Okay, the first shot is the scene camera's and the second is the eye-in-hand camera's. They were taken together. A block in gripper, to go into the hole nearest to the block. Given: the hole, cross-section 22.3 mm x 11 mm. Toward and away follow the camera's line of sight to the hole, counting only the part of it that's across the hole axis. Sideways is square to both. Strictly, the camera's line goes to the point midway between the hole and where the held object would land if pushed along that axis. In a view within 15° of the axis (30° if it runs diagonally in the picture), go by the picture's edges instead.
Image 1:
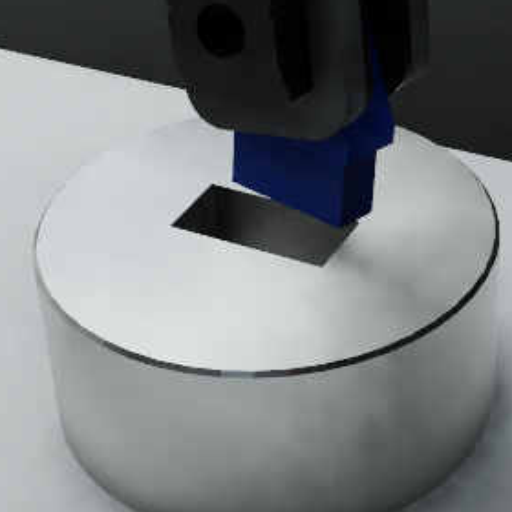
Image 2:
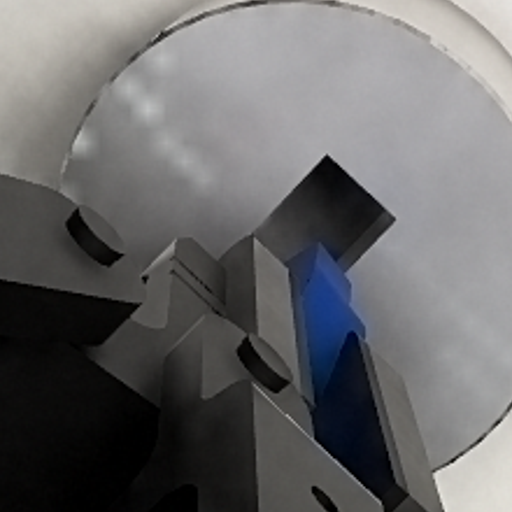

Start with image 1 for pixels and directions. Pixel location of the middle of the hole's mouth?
[264, 223]
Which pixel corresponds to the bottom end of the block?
[301, 196]
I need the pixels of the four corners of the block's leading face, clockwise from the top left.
[231, 181], [264, 166], [372, 211], [339, 229]
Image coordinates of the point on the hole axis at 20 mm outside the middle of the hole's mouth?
[256, 90]
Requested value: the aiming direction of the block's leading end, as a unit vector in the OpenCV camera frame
[-0.04, 0.87, 0.48]
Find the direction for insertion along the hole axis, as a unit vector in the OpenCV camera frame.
[0.06, 0.82, 0.58]
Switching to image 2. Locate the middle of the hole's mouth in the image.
[298, 252]
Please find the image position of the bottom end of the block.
[271, 303]
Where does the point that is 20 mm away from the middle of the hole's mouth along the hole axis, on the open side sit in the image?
[269, 312]
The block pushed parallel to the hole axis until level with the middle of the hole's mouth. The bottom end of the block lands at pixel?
[278, 288]
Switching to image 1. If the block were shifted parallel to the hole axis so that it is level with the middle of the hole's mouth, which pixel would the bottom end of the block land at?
[302, 227]
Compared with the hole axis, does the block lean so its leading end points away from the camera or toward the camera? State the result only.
toward
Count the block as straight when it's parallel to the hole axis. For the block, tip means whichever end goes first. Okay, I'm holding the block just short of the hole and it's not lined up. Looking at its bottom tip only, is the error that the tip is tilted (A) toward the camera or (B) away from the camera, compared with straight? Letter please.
A
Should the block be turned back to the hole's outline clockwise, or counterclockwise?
counterclockwise
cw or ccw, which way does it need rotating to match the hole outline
ccw
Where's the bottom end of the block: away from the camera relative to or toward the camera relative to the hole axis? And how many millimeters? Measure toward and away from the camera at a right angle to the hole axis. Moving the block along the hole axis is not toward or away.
1.4 mm toward
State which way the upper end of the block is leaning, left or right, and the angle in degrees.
Right, 5.3 degrees
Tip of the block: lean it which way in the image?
Right
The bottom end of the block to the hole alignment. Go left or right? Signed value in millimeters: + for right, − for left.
-4.9
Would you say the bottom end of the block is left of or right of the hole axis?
right
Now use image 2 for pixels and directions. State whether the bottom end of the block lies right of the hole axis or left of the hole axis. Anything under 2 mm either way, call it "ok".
ok
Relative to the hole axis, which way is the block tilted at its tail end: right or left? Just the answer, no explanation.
right
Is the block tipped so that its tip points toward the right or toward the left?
Its tip points toward the left.
